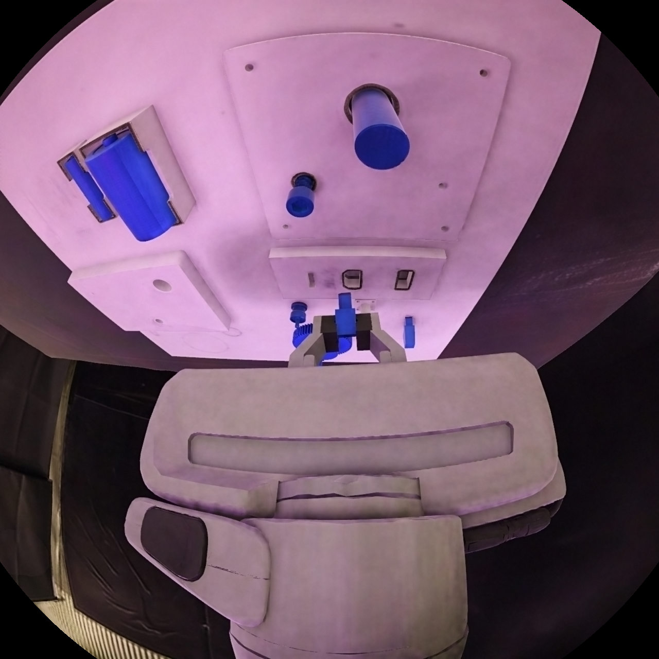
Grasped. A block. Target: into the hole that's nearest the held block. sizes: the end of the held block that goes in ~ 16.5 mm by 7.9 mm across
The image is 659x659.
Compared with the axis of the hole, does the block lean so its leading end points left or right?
Left
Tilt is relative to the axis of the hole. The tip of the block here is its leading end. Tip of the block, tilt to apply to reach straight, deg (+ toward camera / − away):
-20°
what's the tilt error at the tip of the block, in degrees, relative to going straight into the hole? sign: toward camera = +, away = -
+20°
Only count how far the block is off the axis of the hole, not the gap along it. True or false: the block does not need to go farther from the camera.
False
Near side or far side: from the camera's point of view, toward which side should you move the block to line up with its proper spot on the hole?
Far side
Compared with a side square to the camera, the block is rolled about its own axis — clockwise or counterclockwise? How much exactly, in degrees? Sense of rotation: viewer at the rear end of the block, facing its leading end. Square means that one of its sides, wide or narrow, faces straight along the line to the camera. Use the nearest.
Counterclockwise, 3 degrees
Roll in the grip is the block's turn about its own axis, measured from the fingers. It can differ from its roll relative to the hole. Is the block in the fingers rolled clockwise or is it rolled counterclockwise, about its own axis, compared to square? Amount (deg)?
Counterclockwise, 2 degrees
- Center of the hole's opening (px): (352, 279)
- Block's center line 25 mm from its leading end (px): (347, 334)
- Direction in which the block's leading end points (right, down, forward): [-0.04, -0.99, 0.12]
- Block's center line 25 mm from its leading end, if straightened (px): (344, 330)
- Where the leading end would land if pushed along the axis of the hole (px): (345, 273)
